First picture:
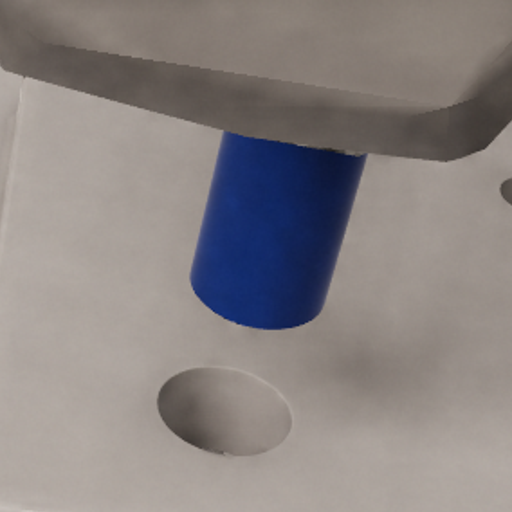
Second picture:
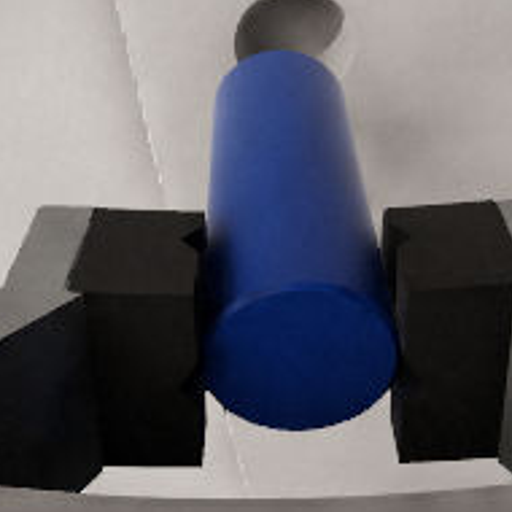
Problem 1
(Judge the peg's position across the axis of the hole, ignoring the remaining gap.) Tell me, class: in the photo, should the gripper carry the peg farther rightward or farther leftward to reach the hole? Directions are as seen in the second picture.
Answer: It should carry it farther rightward.

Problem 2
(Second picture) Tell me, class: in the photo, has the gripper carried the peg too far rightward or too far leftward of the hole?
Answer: It has carried it too far leftward.
